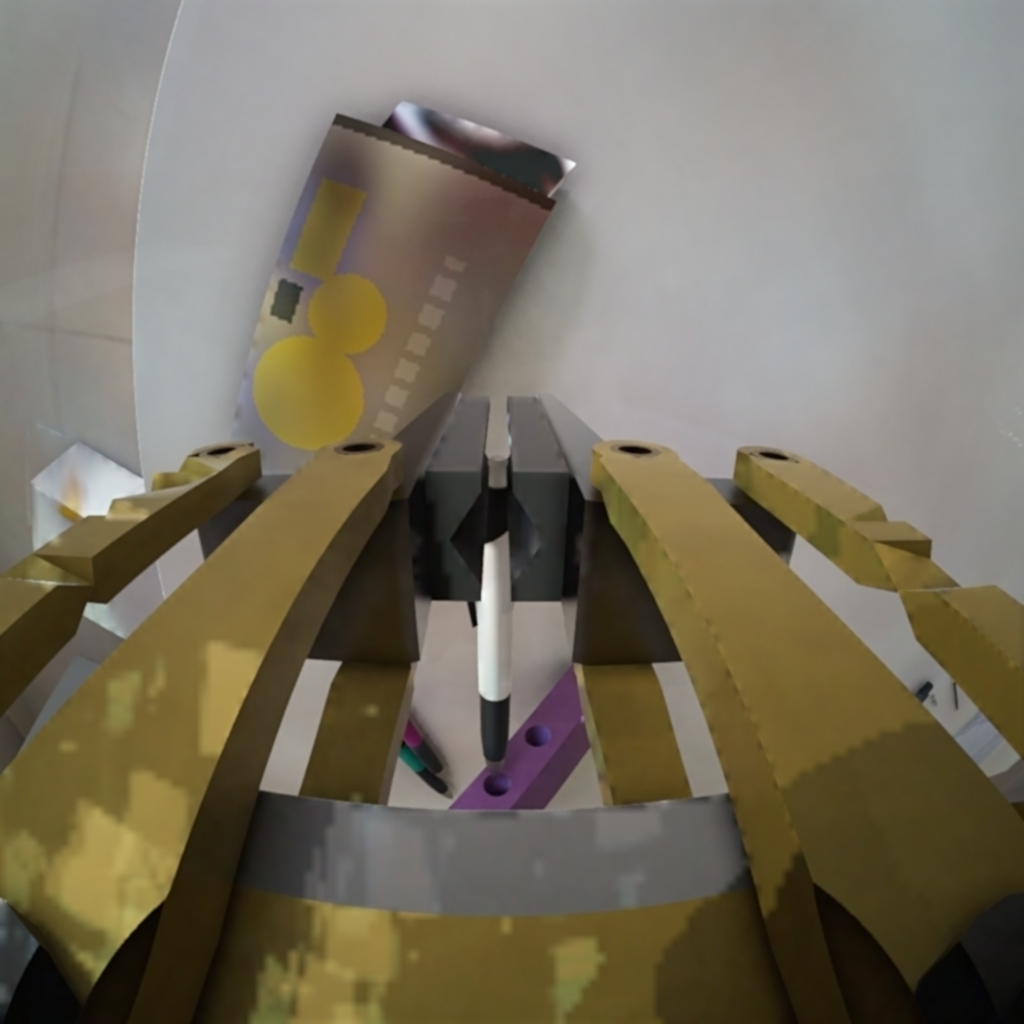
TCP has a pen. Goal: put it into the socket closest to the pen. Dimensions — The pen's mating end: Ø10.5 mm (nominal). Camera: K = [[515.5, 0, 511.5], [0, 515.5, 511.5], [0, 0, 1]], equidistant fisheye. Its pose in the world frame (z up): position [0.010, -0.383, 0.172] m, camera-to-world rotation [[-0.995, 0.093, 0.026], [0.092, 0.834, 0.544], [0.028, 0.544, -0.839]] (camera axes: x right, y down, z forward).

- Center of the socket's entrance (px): (496,784)
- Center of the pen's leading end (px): (494,777)
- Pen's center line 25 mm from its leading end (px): (494,741)
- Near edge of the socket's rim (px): (500,796)
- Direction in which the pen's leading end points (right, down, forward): [-0.03, 0.89, 0.45]
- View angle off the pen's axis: 34°
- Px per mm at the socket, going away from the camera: 2.0
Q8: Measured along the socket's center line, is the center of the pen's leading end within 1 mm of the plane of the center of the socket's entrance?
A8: No
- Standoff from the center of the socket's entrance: 7.0 mm
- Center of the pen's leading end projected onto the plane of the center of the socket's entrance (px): (496,784)
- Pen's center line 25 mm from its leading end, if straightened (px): (486,747)
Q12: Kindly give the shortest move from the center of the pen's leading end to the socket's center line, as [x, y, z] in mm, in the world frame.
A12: [-0.2, 0.0, 0.1]
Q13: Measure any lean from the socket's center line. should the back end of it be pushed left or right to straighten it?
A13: left
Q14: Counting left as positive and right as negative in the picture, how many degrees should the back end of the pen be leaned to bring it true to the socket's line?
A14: 8°
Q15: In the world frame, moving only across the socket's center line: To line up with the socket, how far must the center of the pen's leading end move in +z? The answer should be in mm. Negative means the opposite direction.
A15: 0.1
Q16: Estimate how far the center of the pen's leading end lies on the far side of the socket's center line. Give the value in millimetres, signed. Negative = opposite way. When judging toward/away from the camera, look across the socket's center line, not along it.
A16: 0.1
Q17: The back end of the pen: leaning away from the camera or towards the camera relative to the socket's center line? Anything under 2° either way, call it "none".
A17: Away
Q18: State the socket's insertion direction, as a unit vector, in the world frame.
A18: [0.00, 1.00, 0.00]
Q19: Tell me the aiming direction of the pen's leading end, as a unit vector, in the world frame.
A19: [0.12, 0.99, 0.11]
